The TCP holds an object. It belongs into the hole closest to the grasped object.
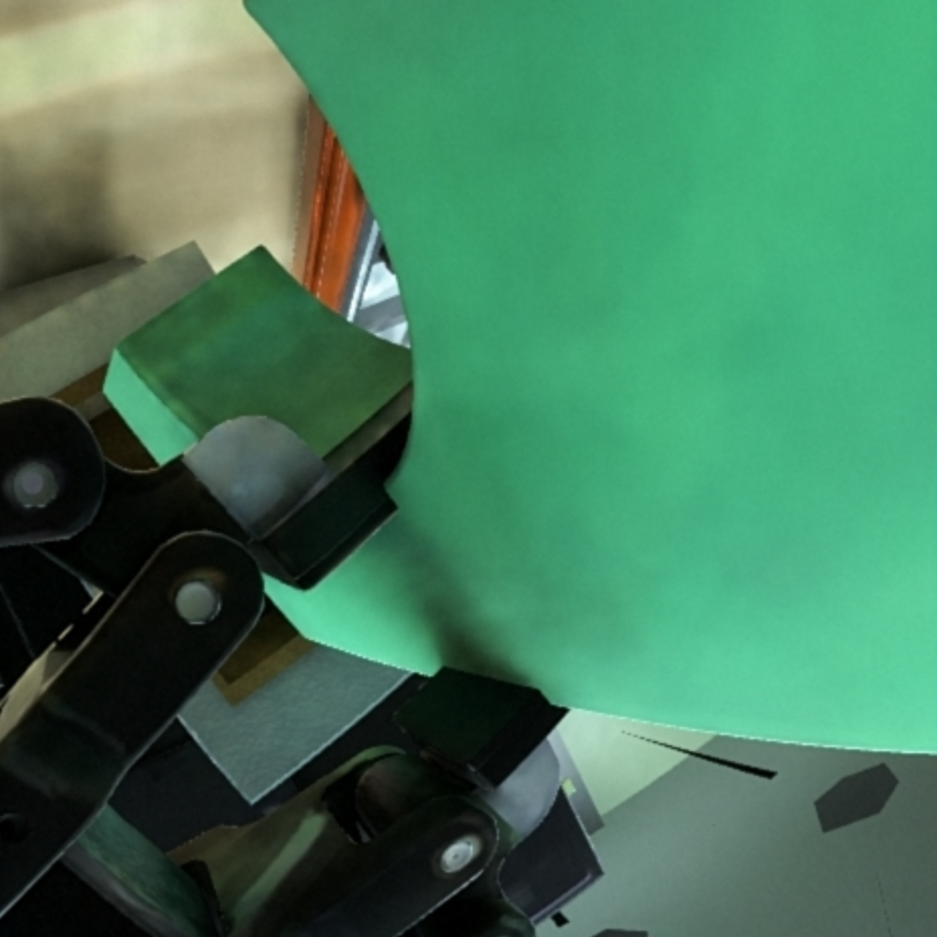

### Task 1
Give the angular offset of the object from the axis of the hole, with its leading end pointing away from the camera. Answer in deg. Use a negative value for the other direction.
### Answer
+1.0
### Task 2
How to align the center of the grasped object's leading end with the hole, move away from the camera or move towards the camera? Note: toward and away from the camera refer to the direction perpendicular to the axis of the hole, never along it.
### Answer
Towards
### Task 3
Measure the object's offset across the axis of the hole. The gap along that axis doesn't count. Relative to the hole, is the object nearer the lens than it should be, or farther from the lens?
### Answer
Farther
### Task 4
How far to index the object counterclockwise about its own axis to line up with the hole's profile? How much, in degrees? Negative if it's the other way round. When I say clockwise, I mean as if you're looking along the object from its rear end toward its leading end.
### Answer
-6.5
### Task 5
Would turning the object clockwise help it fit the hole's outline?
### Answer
Yes.
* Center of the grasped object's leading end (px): (260, 470)
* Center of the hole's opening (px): (204, 514)
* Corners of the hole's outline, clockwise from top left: (51, 418), (185, 342), (348, 595), (228, 687)
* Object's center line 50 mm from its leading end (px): (348, 434)
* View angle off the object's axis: 18.2 degrees
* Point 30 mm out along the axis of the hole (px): (237, 505)
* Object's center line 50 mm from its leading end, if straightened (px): (353, 434)
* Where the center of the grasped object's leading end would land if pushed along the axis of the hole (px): (245, 476)
